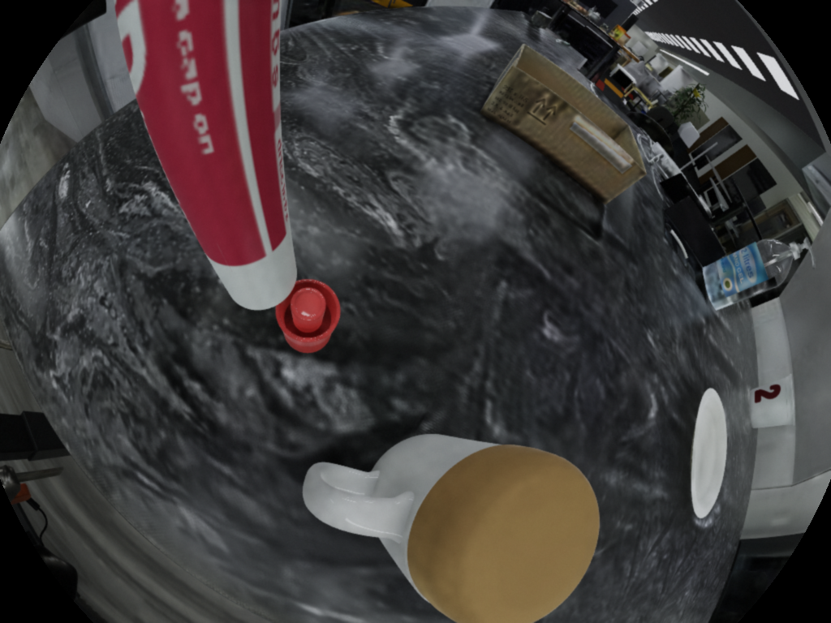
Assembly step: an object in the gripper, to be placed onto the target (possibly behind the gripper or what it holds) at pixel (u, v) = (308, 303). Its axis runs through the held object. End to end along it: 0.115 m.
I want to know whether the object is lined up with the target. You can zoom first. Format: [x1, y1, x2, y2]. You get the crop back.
[150, 180, 360, 390]
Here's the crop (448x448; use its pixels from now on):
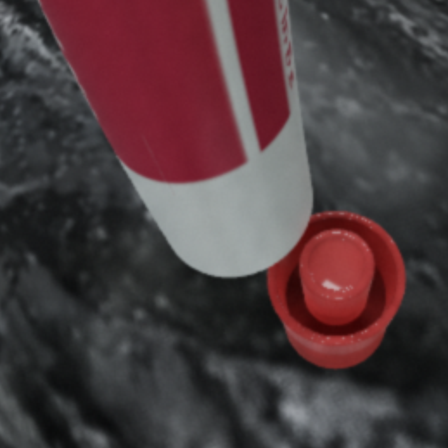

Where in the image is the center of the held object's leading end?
(238, 207)

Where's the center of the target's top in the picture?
(336, 263)

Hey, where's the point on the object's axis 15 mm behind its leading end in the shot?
(208, 125)

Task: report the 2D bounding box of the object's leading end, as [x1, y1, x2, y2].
[166, 142, 313, 280]

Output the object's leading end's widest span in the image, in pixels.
153

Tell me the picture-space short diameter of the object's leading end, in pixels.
131

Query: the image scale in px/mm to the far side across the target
7.6

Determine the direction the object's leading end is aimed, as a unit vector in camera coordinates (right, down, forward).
[-0.24, 0.39, 0.89]

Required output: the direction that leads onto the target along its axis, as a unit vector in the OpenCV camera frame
[-0.34, 0.30, 0.89]

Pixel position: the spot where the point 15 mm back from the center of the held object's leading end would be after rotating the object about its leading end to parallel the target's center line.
(219, 138)

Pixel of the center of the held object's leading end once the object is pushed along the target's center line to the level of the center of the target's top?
(249, 246)

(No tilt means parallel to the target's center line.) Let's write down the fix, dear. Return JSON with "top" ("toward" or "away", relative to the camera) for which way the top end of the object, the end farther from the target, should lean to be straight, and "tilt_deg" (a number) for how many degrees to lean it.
{"top": "toward", "tilt_deg": 6}

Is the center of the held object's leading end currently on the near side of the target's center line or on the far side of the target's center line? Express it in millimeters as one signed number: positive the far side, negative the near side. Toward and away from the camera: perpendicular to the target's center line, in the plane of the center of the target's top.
3.9

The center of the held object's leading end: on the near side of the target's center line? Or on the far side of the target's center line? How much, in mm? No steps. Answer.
3.9 mm to the far side

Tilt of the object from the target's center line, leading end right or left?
Right
